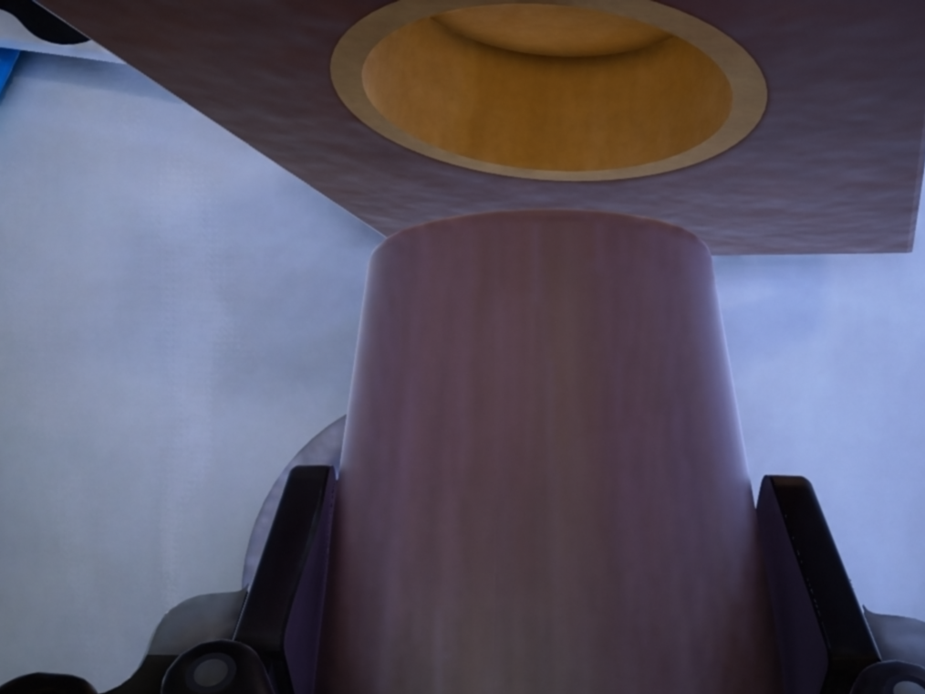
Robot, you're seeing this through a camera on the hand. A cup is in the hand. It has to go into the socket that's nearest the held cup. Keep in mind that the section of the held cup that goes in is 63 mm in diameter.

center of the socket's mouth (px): (544, 103)
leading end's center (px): (537, 253)
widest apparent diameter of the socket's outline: 371 px
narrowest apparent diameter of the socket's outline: 165 px
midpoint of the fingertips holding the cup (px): (544, 485)
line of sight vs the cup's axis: 76 degrees
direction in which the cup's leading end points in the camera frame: [0.00, -0.99, 0.14]
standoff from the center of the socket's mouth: 27 mm
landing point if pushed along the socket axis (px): (551, 103)
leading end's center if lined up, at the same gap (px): (529, 252)
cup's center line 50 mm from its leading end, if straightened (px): (509, 554)

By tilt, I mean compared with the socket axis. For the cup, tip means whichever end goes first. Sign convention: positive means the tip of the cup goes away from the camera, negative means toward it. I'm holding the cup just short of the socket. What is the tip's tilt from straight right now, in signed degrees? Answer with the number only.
-2

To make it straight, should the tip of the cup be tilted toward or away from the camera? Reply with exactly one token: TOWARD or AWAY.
AWAY

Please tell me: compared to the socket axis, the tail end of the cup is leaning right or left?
right

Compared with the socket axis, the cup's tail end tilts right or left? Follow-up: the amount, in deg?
right, 6 degrees
